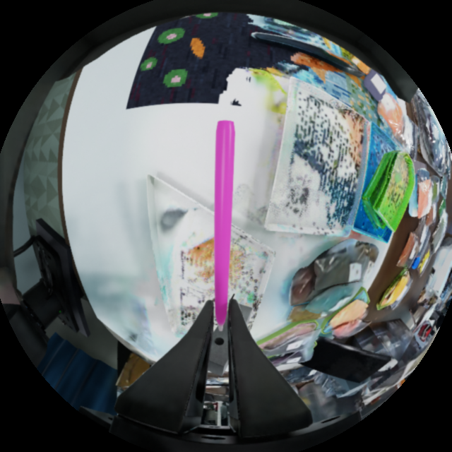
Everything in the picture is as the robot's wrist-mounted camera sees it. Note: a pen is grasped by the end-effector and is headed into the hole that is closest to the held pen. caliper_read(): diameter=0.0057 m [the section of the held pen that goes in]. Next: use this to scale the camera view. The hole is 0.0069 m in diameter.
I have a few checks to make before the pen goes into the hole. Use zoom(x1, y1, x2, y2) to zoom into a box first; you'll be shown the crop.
zoom(170, 280, 270, 380)
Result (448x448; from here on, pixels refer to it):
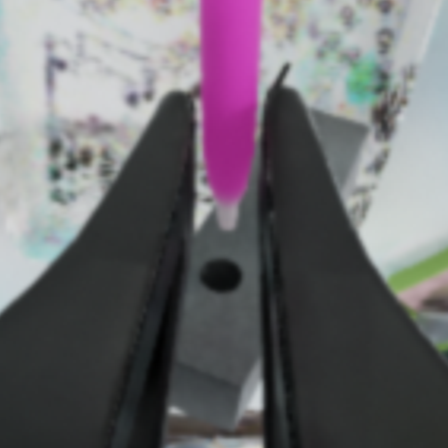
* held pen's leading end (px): (227, 223)
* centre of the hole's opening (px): (221, 275)
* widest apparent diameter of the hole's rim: 43 px
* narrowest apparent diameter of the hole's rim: 33 px
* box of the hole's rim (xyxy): [199, 259, 242, 292]
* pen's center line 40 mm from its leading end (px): (230, 58)
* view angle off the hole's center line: 33°
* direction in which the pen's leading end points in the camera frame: [-0.03, 0.92, 0.39]
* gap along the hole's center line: 10 mm
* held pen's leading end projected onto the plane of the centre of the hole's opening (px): (223, 255)

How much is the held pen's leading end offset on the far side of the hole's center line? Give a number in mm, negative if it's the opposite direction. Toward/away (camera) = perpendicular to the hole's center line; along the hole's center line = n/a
4

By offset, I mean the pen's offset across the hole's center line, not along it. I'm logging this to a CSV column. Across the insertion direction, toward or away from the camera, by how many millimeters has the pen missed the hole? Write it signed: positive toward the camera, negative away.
-4

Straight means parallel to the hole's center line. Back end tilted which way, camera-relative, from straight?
Toward the camera.

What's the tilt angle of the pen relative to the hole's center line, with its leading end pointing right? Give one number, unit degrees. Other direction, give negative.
3

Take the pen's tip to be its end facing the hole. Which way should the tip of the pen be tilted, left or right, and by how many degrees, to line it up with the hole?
Left, 3 degrees
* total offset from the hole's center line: 4 mm
